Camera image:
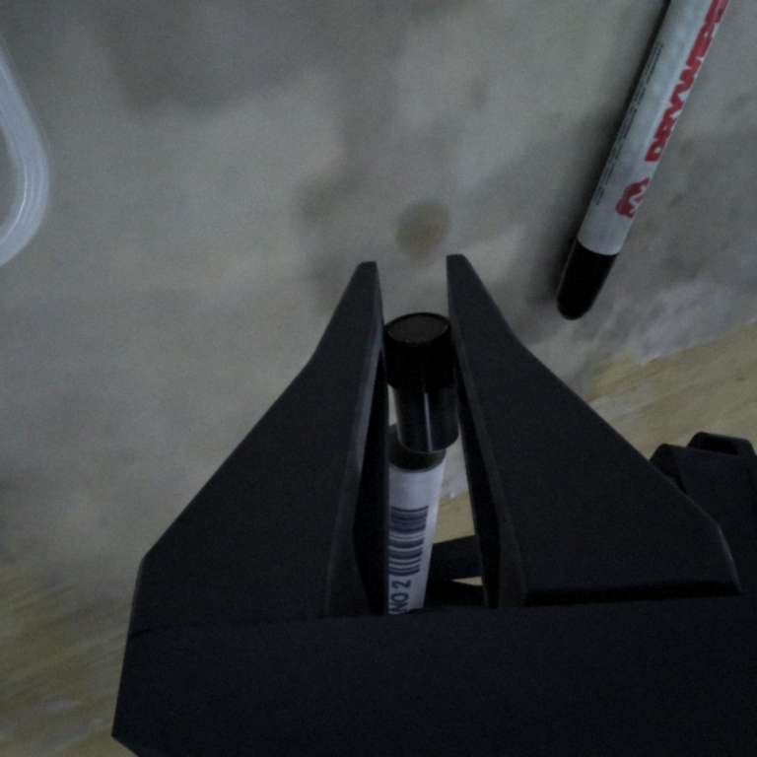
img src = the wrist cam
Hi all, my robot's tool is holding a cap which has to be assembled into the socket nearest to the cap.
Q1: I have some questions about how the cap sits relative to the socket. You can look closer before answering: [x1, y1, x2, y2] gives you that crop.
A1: [300, 300, 550, 550]
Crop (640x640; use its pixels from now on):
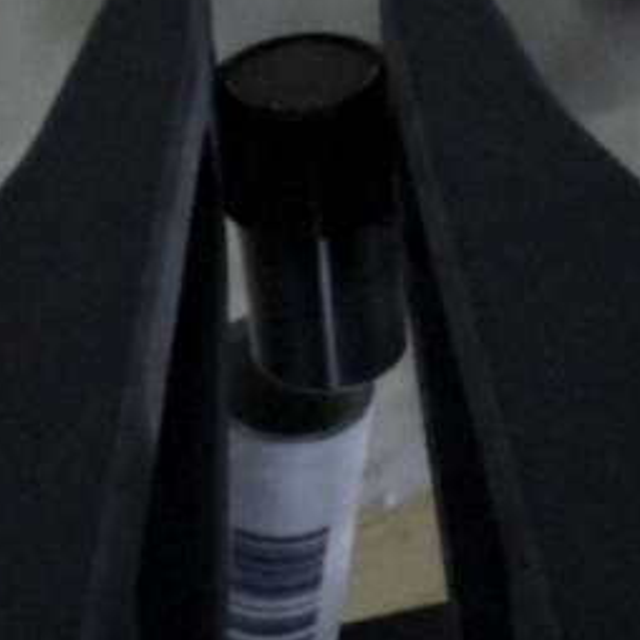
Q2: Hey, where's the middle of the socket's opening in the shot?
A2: [285, 374]
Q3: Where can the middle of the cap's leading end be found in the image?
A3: [330, 348]
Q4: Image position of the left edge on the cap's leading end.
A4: [253, 351]
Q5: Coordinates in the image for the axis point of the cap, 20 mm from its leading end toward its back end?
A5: [306, 118]
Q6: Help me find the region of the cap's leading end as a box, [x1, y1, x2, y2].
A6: [253, 304, 409, 395]
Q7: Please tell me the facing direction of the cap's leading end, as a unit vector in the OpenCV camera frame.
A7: [0.12, 0.85, 0.52]
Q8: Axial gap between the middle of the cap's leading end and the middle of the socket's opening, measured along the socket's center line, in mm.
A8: 5.0 mm
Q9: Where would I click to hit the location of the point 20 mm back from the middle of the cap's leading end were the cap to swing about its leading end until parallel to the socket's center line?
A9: [356, 151]
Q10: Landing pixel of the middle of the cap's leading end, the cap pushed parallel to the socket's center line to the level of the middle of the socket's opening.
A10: [325, 392]
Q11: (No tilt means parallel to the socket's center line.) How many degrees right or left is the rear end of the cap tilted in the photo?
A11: 11° left.
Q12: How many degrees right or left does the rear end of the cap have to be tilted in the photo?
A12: 11° right.
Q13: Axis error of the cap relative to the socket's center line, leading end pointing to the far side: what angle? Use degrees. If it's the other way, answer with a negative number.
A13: -11
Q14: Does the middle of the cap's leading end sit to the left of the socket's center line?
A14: no
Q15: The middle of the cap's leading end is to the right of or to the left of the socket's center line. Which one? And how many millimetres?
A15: right, 3.2 mm
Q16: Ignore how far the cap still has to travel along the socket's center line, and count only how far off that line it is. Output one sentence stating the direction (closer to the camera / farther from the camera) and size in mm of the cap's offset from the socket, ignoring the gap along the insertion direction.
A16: The cap is 1.4 mm closer to the camera.
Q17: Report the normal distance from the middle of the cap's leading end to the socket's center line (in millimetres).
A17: 3.5 mm
